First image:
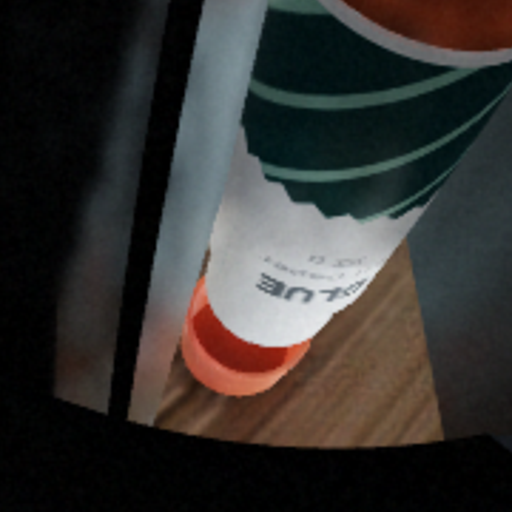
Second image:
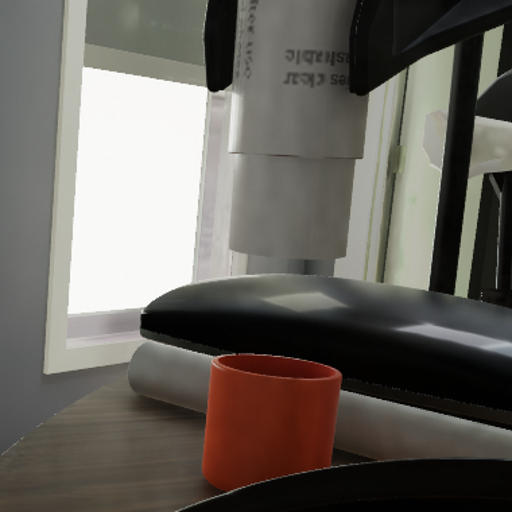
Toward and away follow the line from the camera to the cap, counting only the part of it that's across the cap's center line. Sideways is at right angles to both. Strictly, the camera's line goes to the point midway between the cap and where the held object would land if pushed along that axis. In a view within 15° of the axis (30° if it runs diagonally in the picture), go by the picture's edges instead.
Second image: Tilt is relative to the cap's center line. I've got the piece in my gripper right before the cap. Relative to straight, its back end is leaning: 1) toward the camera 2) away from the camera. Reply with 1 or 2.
1
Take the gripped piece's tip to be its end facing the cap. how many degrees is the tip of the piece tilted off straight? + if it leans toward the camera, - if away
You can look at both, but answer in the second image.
-3.5°
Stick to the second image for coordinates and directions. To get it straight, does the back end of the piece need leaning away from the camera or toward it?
Away from the camera
